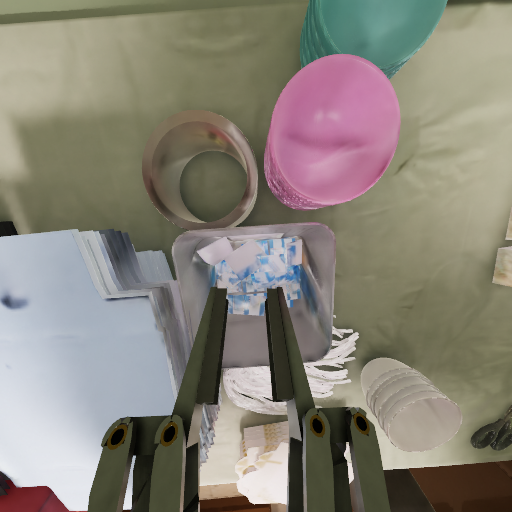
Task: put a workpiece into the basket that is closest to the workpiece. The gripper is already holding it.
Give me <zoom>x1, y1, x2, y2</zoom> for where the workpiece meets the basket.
<zoom>90, 140, 400, 450</zoom>
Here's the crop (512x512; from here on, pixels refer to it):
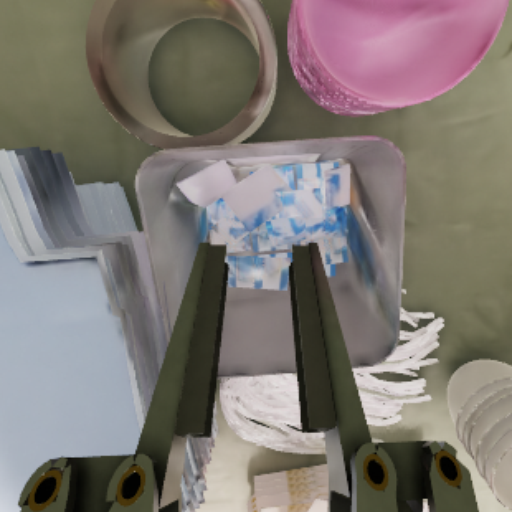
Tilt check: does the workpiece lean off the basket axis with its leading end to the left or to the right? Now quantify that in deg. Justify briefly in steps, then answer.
Leading end at (258, 270)
10 mm back along its center line: (257, 286)
If it were straight, that would be at (258, 281)
The difference has a component of 0.6 px to the left
At about 2.11 px/mm, that's 0.6 / 2.11 = 0.3 mm
Its tail end leans asin(0.3 / 10) = 2° that way, so its leading end points to the right
=> right, 2°
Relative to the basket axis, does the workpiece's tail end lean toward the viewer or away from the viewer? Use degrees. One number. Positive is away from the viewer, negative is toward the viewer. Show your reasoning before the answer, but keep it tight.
Leading end at (258, 270)
10 mm back along its center line: (257, 286)
If it were straight, that would be at (258, 281)
The difference has a component of 5.1 px away from the viewer
At about 1.89 px/mm, that's 5.1 / 1.89 = 2.7 mm
Its tail end leans asin(2.7 / 10) = 16° that way, so its leading end points toward the viewer
=> 16
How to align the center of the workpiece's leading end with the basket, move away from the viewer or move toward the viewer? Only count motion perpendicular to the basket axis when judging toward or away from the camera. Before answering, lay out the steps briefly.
Leading end at (258, 270), basket at (278, 271)
Gap along the axis ≈ 4.2 mm
Pushed straight in, it lands at (259, 266)
Its miss has a component of 5.1 px toward the viewer
Scale that way ≈ 1.72 px/mm
Offset = 5.1 / 1.72 = 3.0 mm
=> away
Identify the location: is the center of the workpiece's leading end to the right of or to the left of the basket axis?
left
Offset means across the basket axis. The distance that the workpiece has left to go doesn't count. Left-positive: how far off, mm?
10.2 mm
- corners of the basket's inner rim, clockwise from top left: (133, 157), (403, 137), (394, 362), (176, 380)
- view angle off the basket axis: 30°
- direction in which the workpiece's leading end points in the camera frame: [0.01, -0.47, 0.88]
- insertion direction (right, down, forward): [-0.02, -0.22, 0.98]
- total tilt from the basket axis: 16°
